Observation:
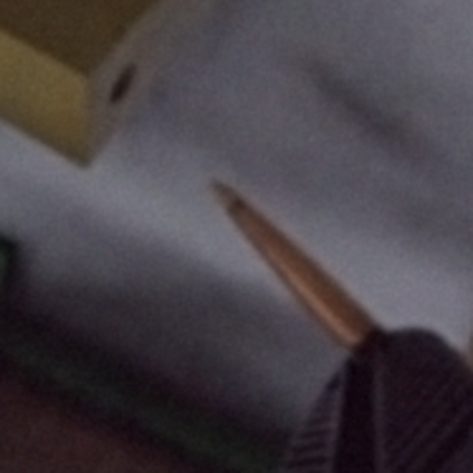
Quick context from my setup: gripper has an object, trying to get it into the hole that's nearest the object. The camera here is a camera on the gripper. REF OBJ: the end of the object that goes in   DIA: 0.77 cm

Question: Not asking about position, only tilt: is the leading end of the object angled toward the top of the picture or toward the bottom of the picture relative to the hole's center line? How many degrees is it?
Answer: Up, 16°
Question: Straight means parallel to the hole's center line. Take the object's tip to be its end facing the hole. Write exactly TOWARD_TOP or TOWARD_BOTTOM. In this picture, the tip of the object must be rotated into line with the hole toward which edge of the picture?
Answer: TOWARD_BOTTOM
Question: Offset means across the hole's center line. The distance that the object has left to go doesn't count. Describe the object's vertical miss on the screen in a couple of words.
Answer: Too far down
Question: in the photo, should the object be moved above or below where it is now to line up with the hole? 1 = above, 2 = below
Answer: 1
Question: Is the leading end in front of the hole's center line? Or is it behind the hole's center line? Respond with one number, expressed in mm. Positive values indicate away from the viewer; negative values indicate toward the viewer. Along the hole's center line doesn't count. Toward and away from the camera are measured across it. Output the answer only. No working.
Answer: 7
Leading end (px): (210, 180)
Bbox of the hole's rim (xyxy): [109, 63, 136, 105]
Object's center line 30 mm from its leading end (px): (321, 294)
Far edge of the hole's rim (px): (128, 88)
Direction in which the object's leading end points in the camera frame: [-0.69, -0.71, -0.13]
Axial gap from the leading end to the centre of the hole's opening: 22 mm
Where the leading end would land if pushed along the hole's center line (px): (112, 124)
